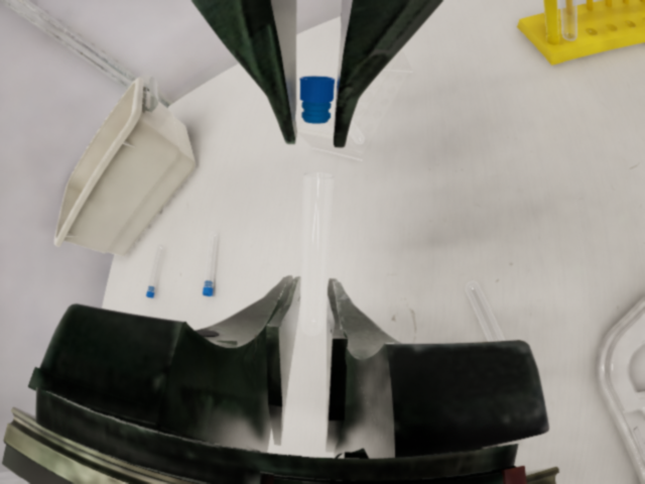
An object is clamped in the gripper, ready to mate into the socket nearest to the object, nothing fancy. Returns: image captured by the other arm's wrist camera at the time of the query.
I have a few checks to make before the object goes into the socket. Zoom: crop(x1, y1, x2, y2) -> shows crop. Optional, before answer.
crop(240, 60, 400, 220)
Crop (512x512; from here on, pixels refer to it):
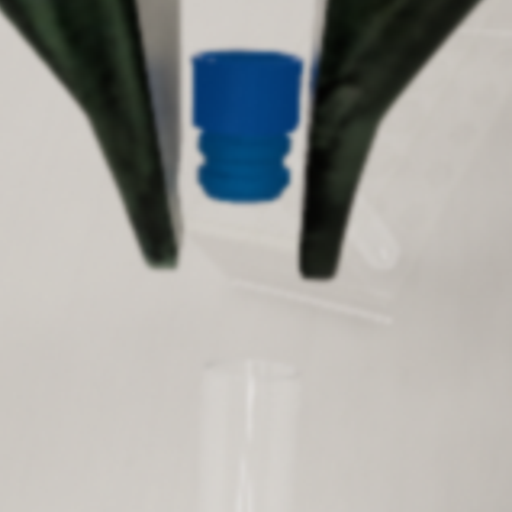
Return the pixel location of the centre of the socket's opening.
[251, 368]
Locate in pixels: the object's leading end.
[242, 193]
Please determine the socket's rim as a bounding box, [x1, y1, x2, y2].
[205, 360, 297, 377]
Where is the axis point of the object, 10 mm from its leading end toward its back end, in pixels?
[245, 112]
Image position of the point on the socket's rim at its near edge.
[251, 377]
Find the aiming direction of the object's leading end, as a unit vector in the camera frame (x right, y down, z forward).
[-0.04, 0.81, 0.59]
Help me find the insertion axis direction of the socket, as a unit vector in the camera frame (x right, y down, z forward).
[-0.05, 0.92, 0.38]
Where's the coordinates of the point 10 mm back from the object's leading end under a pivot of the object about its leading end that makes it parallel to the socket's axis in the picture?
[246, 111]
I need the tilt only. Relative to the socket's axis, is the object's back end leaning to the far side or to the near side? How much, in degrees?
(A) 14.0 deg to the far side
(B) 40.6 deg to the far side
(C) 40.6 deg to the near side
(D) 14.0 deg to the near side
D
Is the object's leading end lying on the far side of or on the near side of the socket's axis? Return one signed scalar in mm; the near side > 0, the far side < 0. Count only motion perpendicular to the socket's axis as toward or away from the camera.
-0.4
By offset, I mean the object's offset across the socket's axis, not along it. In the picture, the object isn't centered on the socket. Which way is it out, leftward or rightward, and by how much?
Leftward, 2.0 mm
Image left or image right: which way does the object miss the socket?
Image left
